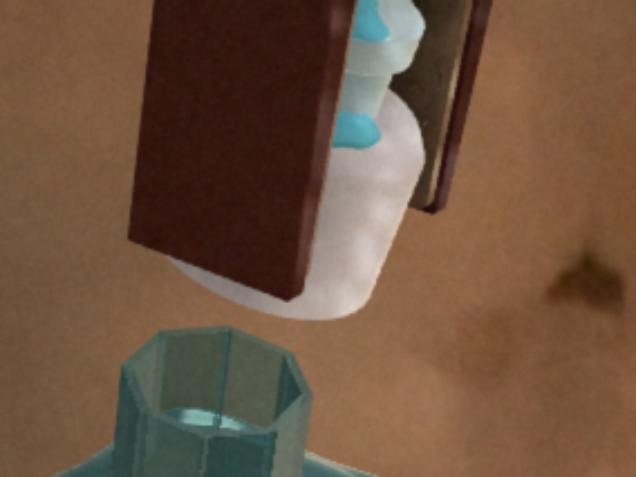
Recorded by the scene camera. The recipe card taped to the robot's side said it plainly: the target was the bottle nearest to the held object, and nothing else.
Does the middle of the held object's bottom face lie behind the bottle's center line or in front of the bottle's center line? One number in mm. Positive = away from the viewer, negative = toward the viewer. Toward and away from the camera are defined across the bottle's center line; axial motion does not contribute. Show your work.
Bottom at [260, 249], bottle at [217, 380]
Gap along the axis ≈ 17.6 mm
Pushed straight on, it lands at [246, 358]
Its miss has a component of 25.8 px away from the viewer
Scale that way ≈ 4.42 px/mm
Offset = 25.8 / 4.42 = 5.8 mm
=> 5.8

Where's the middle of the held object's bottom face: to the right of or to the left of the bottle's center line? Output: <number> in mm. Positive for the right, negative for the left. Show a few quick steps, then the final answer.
Bottom at [260, 249], bottle at [217, 380]
Gap along the axis ≈ 17.6 mm
Pushed straight on, it lands at [246, 358]
Its miss has a component of 26.0 px to the right
Scale that way ≈ 7.5 px/mm
Offset = 26.0 / 7.5 = 3.5 mm
=> 3.5

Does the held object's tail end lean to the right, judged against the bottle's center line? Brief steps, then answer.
Bottom at [260, 249]
30 mm back along its center line: [338, 51]
If it were straight, that would be at [286, 48]
The difference has a component of 52.2 px to the right
At about 8.06 px/mm, that's 52.2 / 8.06 = 6.5 mm
Its tail end leans asin(6.5 / 30) = 13° that way, so its bottom points to the left
=> yes

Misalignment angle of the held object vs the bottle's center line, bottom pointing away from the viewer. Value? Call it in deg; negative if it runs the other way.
-5

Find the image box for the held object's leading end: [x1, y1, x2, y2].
[147, 182, 371, 320]

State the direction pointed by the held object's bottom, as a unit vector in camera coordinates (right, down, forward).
[-0.35, 0.77, 0.54]

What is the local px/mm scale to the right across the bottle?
7.5

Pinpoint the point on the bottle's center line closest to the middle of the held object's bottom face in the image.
[230, 271]
